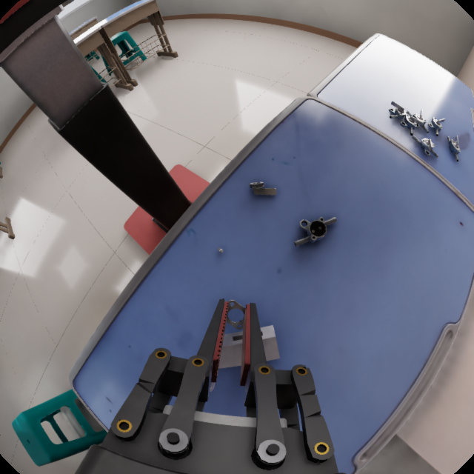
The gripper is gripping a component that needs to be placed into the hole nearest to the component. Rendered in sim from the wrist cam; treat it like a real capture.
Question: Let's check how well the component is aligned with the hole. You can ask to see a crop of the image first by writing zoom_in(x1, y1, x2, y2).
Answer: zoom_in(190, 290, 290, 390)
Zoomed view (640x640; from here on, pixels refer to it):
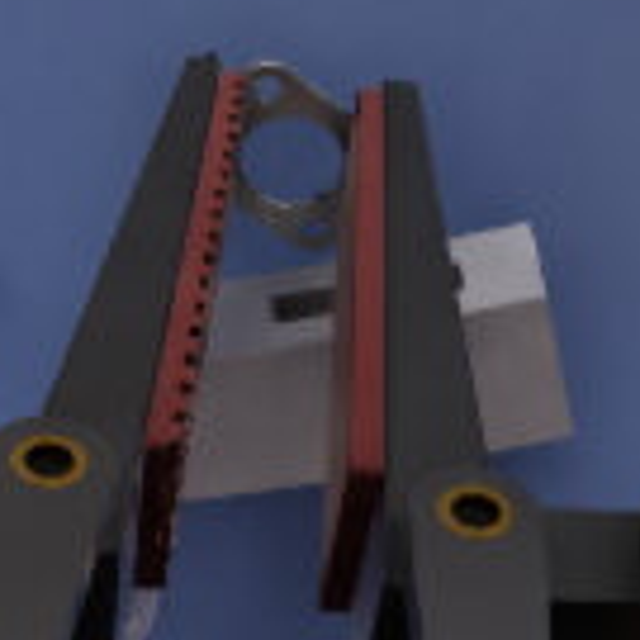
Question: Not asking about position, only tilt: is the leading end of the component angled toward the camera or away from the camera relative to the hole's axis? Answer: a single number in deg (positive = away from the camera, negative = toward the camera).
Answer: -1
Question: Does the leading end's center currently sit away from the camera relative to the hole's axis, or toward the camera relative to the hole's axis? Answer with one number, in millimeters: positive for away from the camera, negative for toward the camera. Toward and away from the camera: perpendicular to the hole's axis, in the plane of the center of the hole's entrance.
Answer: 10
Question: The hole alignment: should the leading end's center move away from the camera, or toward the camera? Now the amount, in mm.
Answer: 10 mm toward
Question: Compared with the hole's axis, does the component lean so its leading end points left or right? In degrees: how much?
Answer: 1 deg right
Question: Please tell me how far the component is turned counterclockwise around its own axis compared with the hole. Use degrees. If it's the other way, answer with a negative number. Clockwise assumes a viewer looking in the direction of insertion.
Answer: -2
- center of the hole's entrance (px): [365, 294]
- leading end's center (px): [320, 249]
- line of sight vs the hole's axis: 53 deg
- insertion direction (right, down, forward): [0.23, 0.95, 0.19]
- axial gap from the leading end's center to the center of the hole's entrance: 2 mm
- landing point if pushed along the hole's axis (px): [323, 260]
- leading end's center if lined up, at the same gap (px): [361, 282]
